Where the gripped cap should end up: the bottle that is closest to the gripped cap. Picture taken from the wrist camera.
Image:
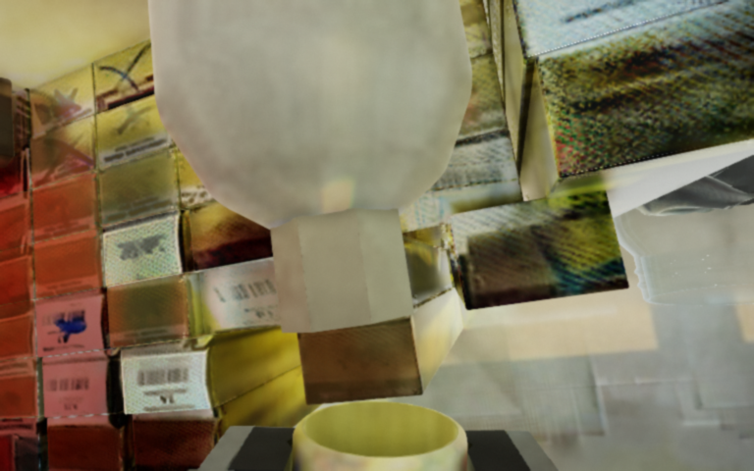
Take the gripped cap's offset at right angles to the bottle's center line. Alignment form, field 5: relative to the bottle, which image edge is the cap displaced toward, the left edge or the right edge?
Right edge
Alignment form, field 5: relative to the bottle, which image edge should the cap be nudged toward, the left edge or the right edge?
Left edge
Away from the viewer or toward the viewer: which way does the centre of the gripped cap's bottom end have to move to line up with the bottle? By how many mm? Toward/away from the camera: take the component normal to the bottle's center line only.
Can't tell exactly from this view: probably between 1.0 mm toward and 10.0 mm away. I'd look again from closer, or from another side.
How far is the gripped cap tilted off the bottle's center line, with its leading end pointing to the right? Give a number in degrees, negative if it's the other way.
+10
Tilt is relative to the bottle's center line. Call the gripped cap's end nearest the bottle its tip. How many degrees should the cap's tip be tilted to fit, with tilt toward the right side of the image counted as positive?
-10°
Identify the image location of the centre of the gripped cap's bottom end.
[380, 424]
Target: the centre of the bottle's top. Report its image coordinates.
[351, 320]
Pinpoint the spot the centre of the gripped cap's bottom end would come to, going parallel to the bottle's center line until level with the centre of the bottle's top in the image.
[365, 319]
